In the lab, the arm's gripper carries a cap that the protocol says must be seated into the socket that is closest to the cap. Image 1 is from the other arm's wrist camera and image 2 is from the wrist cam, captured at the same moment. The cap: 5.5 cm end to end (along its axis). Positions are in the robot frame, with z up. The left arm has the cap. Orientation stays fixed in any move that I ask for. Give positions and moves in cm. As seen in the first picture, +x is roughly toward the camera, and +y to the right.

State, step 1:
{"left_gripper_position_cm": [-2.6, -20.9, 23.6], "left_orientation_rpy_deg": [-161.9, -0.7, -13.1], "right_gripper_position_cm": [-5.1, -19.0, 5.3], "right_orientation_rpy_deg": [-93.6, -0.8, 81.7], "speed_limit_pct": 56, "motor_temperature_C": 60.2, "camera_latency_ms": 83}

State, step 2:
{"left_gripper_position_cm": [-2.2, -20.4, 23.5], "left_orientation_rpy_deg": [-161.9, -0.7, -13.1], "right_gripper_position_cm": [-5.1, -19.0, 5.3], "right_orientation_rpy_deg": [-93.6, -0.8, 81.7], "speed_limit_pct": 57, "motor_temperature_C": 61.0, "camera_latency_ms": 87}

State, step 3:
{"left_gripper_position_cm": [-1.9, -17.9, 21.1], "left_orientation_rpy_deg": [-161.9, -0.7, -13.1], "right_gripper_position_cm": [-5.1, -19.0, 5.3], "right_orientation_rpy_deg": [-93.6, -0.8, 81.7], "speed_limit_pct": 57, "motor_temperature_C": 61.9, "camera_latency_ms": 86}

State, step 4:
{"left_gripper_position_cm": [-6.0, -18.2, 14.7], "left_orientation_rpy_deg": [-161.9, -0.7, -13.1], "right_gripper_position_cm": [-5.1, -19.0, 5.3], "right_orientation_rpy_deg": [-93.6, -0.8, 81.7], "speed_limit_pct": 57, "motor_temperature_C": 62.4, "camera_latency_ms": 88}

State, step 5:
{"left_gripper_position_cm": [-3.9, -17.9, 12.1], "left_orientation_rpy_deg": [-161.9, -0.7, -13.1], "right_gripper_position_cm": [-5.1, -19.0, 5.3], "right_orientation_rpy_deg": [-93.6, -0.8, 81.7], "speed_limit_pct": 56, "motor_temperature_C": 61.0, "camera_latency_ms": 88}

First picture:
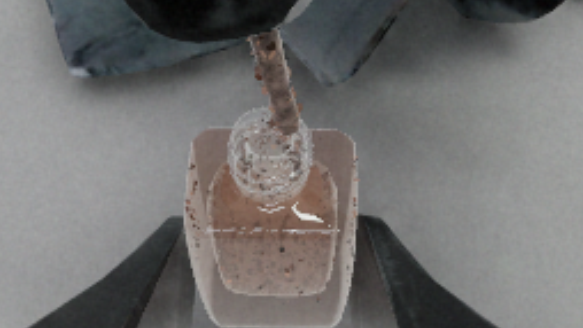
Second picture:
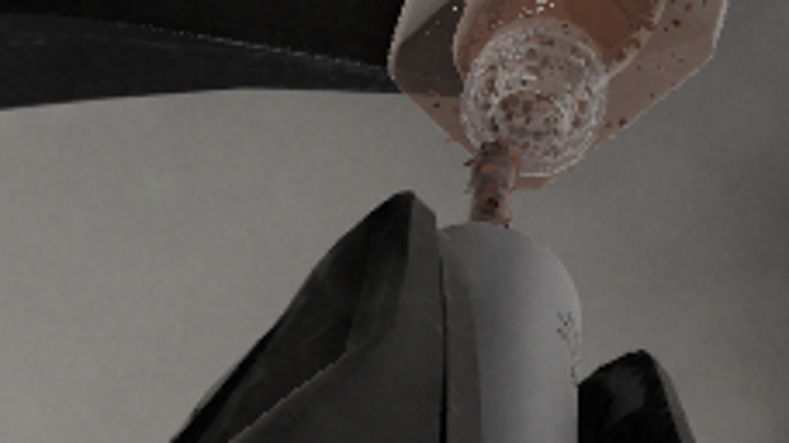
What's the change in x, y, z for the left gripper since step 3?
[-2.0, 0.0, -9.0]
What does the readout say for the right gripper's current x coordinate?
-5.1
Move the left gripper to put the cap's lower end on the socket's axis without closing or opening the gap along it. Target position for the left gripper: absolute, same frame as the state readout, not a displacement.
[-4.0, -18.1, 12.1]
